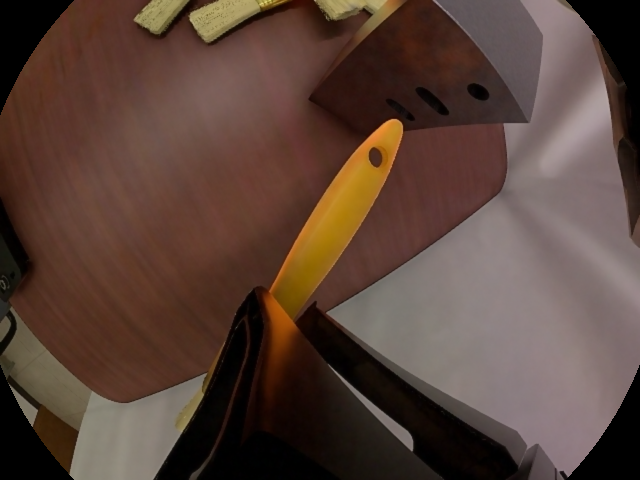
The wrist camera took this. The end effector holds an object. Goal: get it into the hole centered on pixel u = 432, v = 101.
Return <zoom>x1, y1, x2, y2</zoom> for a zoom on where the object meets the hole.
<zoom>280, 20, 530, 270</zoom>
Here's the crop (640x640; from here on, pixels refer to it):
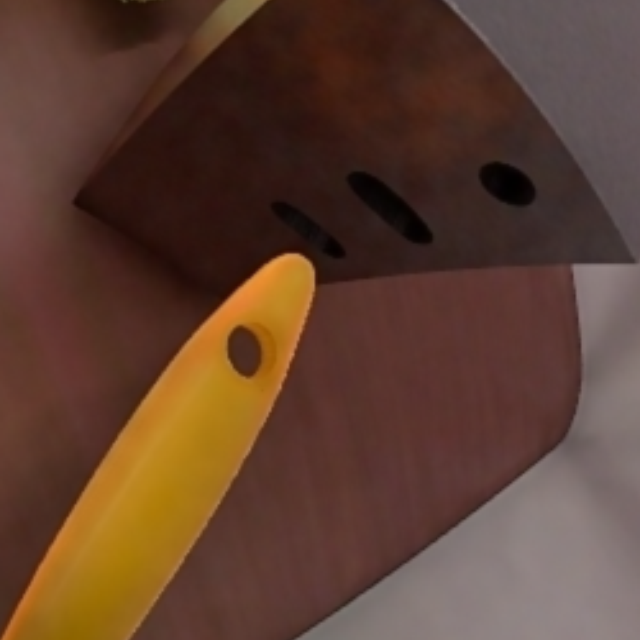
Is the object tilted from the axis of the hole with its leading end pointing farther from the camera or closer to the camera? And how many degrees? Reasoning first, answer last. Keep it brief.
If it were straight, the object would be seen about 65° from end-on
It's seen about 59° from end-on
Its back end leans 65 - 59 = 6° closer to the camera, so its leading end points farther from the camera
=> farther, 6°
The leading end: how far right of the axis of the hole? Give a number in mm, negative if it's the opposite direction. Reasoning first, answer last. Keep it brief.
Leading end at [302, 259], hole at [391, 208]
Gap along the axis ≈ 16.2 mm
Pushed straight in, it lands at [345, 180]
Its miss has a component of 53.7 px left
Scale that way ≈ 6.71 px/mm
Offset = 53.7 / 6.71 = 8.0 mm
=> -8.0
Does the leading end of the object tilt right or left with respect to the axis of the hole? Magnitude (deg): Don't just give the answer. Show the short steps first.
Leading end at [302, 259]
50 mm back along its center line: [114, 557]
If it were straight, that would be at [133, 565]
The difference has a component of 17.5 px left
At about 7.52 px/mm, that's 17.5 / 7.52 = 2.3 mm
Its back end leans asin(2.3 / 50) = 3° that way, so its leading end points right
=> right, 3°
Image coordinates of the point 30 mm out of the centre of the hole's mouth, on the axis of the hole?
[310, 367]
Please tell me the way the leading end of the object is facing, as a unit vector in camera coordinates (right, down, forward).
[0.53, -0.84, -0.05]
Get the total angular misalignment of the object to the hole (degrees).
7°
